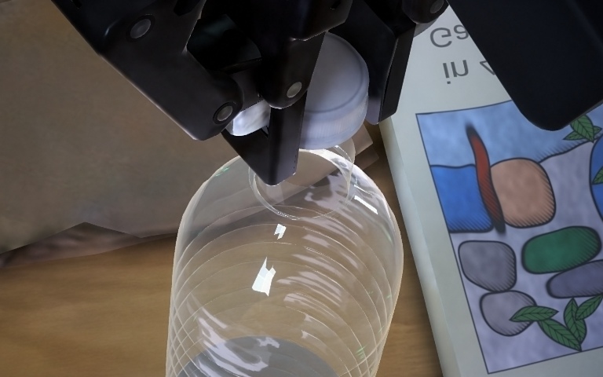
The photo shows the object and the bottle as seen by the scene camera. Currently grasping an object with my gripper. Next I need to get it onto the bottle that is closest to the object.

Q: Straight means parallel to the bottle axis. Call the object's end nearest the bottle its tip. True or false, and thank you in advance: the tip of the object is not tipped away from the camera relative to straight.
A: False
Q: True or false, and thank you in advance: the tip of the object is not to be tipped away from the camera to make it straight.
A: True
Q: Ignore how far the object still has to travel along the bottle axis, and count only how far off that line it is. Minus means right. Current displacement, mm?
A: 1.8 mm
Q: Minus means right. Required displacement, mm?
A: -1.8 mm
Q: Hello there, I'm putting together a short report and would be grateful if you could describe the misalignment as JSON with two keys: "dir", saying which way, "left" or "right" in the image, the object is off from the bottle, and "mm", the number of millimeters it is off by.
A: {"dir": "left", "mm": 1.8}
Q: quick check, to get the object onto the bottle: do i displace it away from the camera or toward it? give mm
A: toward the camera, 2.8 mm
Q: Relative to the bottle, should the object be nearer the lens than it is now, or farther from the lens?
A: Nearer
